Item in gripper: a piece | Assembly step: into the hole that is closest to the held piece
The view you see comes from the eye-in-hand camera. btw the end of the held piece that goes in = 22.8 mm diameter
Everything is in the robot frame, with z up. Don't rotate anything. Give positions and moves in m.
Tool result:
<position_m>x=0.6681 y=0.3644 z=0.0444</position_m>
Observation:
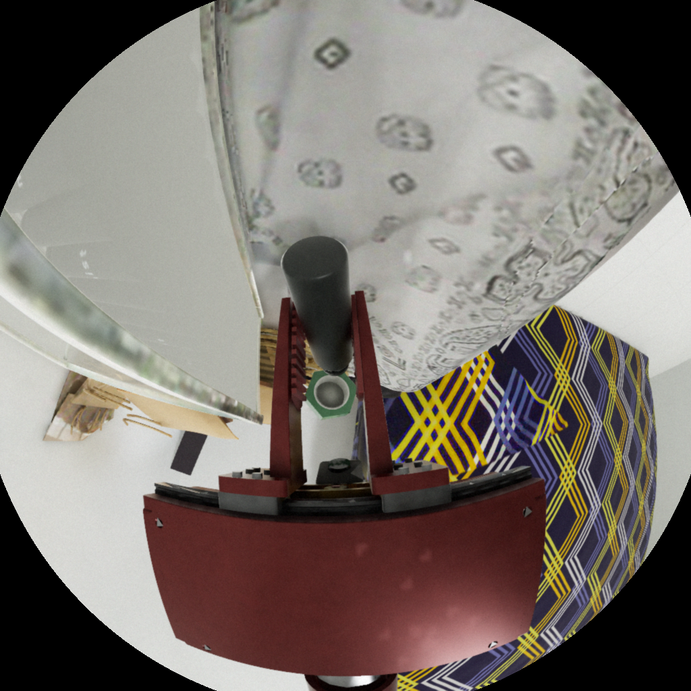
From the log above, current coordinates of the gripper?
x=0.6681 y=0.3644 z=0.0444
